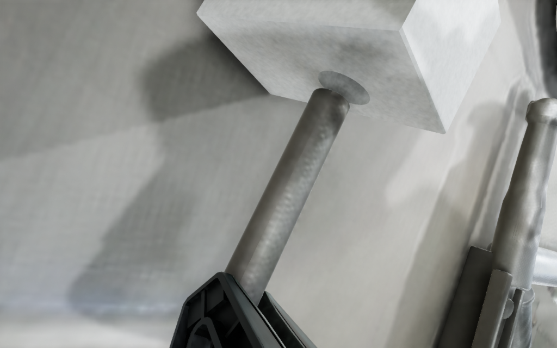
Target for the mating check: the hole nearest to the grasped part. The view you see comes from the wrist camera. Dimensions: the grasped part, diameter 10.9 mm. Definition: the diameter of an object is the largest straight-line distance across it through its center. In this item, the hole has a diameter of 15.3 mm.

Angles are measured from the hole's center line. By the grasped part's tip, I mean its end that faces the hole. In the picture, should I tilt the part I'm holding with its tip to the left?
No
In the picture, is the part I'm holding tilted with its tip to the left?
Yes
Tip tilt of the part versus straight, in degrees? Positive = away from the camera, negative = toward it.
+4°
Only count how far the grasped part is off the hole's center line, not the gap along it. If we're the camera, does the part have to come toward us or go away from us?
toward us
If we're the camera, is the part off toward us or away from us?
away from us
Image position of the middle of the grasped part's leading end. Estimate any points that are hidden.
(332, 98)
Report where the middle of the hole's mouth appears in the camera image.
(343, 88)
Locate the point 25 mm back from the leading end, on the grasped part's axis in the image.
(293, 179)
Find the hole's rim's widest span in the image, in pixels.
58
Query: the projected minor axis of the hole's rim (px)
23
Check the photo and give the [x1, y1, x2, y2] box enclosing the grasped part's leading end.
[313, 86, 350, 109]
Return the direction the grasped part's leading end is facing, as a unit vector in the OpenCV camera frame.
[0.43, -0.88, 0.22]
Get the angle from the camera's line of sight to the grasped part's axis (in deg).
65
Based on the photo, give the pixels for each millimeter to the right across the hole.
3.8
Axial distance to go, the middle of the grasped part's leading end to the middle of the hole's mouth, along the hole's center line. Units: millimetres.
3 mm
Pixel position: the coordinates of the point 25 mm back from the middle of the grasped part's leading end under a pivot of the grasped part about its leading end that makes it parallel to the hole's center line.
(288, 178)
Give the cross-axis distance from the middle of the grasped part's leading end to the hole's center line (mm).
3
